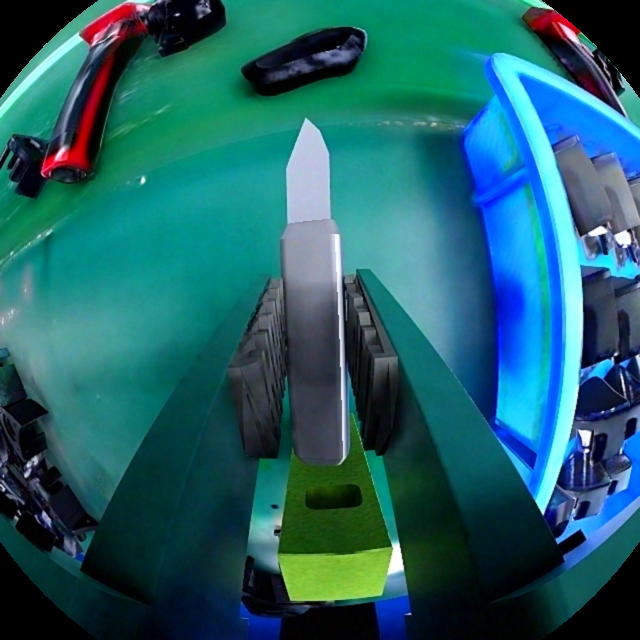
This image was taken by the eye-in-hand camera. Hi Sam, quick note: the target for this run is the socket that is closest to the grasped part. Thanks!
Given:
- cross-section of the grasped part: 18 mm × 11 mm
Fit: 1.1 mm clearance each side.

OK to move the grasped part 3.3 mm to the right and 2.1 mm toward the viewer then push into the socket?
No. Roll the grasped part 11° anticlockwise, as seen from its tail end. Then make that move, and slide it straight in.

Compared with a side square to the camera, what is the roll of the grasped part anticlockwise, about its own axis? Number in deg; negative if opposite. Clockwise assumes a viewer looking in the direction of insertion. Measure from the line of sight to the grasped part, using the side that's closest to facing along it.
-12

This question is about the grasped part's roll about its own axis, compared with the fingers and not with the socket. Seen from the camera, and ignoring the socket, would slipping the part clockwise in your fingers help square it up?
No

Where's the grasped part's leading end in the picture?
[322, 458]

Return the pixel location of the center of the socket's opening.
[333, 496]

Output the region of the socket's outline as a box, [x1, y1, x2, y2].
[304, 483, 364, 509]

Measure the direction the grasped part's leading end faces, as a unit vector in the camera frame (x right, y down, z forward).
[0.05, 1.00, 0.08]

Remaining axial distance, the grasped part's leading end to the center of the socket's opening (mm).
16.5 mm

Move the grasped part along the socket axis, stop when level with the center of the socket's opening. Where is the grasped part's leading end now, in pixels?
[324, 493]
